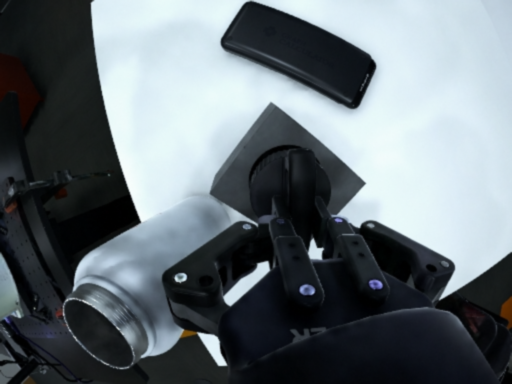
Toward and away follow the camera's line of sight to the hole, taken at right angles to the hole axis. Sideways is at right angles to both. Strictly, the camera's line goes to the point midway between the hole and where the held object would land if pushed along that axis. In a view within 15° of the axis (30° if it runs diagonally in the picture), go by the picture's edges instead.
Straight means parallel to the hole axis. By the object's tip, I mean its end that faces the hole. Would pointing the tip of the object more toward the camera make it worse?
No

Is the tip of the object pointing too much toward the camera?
No

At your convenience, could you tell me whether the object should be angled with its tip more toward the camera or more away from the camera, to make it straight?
Toward
